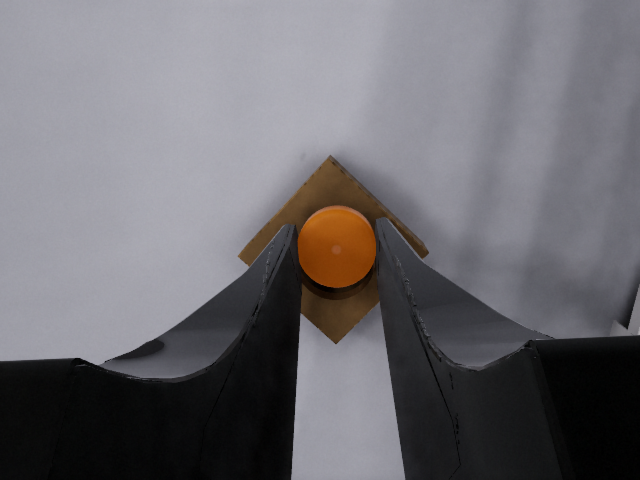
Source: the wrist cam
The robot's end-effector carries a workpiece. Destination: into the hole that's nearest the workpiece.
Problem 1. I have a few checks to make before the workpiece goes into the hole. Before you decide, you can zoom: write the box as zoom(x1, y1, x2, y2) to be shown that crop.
zoom(230, 170, 430, 370)
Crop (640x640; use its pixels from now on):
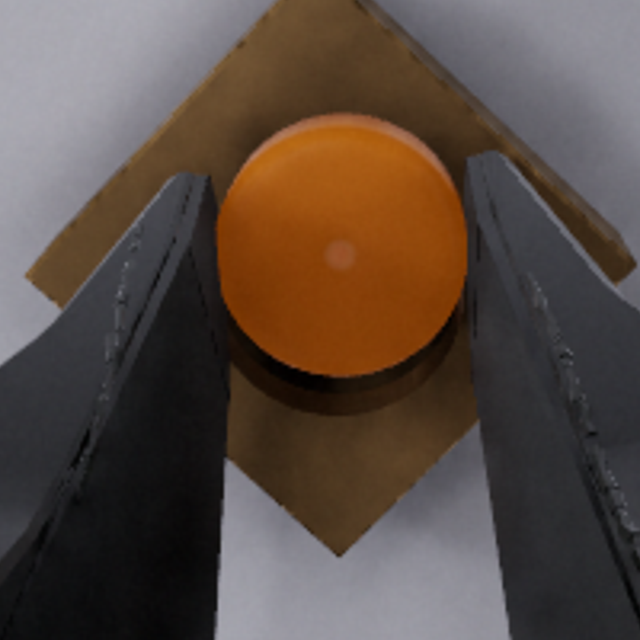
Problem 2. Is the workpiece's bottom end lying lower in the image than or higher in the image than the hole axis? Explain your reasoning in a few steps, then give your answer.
Leading end at (343, 234), hole at (336, 294)
Gap along the axis ≈ 4.7 mm
Pushed straight in, it lands at (344, 222)
Its miss has a component of 71.9 px up in the image
Scale that way ≈ 10.84 px/mm
Offset = 71.9 / 10.84 = 6.6 mm
So: Higher
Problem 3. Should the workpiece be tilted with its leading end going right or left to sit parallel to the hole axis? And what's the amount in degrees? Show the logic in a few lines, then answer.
Leading end at (343, 234)
10 mm back along its center line: (340, 252)
If it were straight, that would be at (341, 261)
The difference has a component of 0.8 px left
At about 12.29 px/mm, that's 0.8 / 12.29 = 0.1 mm
Its tail end leans asin(0.1 / 10) = 1° that way, so its leading end points right
So: Left, 1°
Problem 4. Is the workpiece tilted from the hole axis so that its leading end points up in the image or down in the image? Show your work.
Leading end at (343, 234)
10 mm back along its center line: (340, 252)
If it were straight, that would be at (341, 261)
The difference has a component of 8.4 px up in the image
At about 11.95 px/mm, that's 8.4 / 11.95 = 0.7 mm
Its tail end leans asin(0.7 / 10) = 4° that way, so its leading end points down in the image
So: Down
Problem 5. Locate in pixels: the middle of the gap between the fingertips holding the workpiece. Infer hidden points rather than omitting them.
(330, 147)
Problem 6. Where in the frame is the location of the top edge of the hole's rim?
(336, 169)
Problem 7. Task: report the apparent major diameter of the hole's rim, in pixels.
255 px
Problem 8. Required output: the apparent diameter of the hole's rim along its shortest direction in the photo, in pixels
245 px
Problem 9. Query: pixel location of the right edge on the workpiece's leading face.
(465, 235)
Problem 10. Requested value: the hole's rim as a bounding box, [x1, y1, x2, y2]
[209, 169, 463, 415]
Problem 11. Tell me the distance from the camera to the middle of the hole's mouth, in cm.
16.4 cm
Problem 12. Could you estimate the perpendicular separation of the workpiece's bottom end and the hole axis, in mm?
6.7 mm
